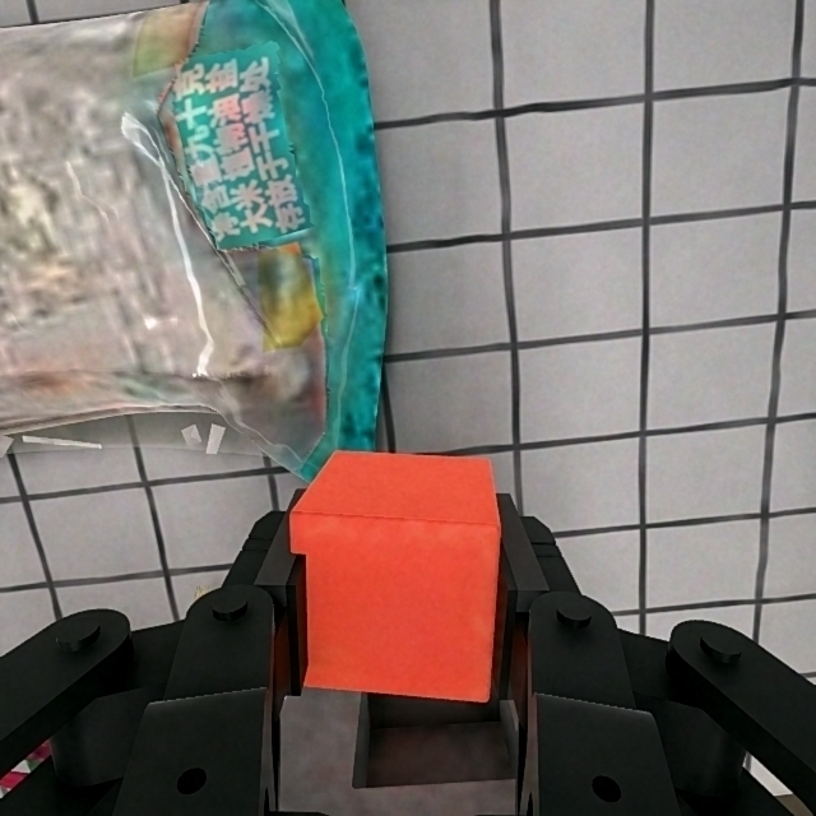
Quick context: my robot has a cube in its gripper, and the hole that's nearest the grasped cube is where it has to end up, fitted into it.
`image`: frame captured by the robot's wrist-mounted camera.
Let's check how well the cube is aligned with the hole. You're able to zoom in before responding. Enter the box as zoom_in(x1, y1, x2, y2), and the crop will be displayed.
zoom_in(160, 316, 660, 816)
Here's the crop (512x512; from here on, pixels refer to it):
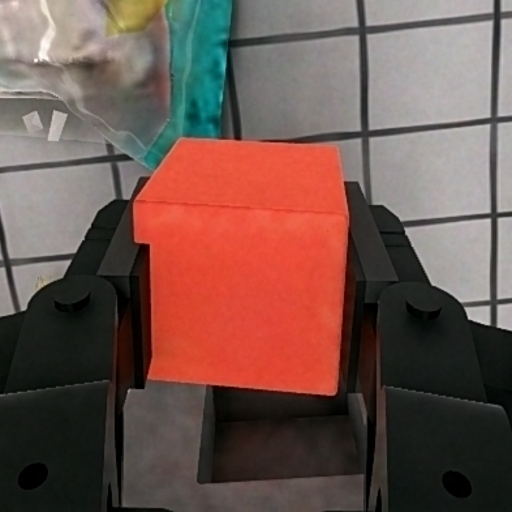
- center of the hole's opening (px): (281, 409)
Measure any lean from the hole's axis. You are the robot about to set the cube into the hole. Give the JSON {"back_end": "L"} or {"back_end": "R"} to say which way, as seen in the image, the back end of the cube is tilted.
{"back_end": "R"}
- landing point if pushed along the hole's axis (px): (256, 448)
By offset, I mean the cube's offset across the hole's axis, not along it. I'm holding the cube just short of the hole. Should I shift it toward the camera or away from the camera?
I should shift it away from the camera.
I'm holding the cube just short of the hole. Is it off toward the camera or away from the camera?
It's off toward the camera.
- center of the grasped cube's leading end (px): (246, 327)
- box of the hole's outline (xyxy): [196, 351, 376, 484]
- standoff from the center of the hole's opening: 31 mm
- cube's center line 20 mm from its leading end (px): (248, 239)
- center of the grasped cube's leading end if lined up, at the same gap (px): (273, 294)
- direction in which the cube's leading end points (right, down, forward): [-0.02, 0.97, 0.23]
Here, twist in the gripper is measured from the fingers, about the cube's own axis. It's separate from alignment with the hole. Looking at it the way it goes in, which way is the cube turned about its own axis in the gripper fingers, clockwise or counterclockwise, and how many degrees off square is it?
6° clockwise
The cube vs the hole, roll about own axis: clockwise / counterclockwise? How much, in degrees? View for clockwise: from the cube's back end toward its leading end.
6° clockwise
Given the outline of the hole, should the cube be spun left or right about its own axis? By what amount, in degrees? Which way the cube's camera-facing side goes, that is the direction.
6° right
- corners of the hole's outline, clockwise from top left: (208, 359), (346, 351), (376, 473), (196, 484)
